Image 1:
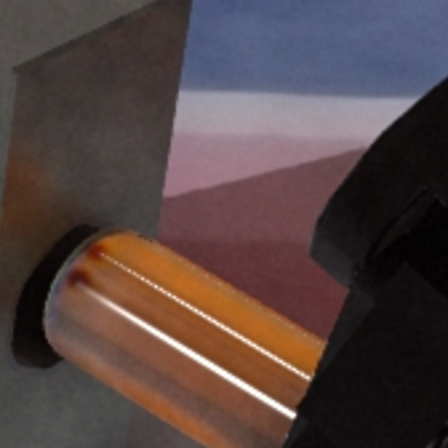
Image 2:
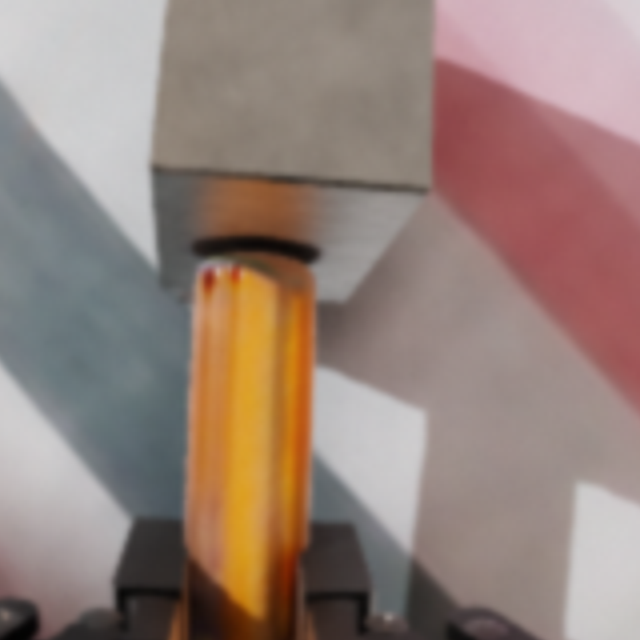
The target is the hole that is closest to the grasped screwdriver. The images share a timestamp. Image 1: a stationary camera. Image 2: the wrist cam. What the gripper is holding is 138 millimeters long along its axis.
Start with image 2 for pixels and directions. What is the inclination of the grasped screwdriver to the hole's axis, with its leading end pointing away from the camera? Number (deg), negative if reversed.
-4

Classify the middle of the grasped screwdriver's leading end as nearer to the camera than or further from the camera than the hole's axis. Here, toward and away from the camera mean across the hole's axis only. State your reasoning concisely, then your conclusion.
Image 2: leading end at (256, 254), hole at (256, 252)
Image 1: leading end at (74, 278), hole at (64, 297)
Let g be the gap along the axis, d the offset away from image 2's camera, and s the offset to the right in image 2
s ≈ 0.1 mm
In image 2 it looks 0.2 mm out along the axis: 0.97 g + 0.23 d = 0.2
In image 1 it looks -2.2 mm across the axis (down is positive): 0.75 d - 0.66 s = -2.2
Solving: g = 0.9 mm, d = -2.8 mm
Answer: Nearer
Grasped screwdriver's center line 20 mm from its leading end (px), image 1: (234, 374)
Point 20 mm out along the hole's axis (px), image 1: (223, 383)
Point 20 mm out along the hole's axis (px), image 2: (246, 416)
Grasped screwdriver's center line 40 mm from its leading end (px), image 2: (244, 590)
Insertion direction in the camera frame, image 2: [0.04, -0.97, 0.24]
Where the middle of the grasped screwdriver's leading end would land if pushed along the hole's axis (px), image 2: (257, 247)
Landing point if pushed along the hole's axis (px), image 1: (67, 274)
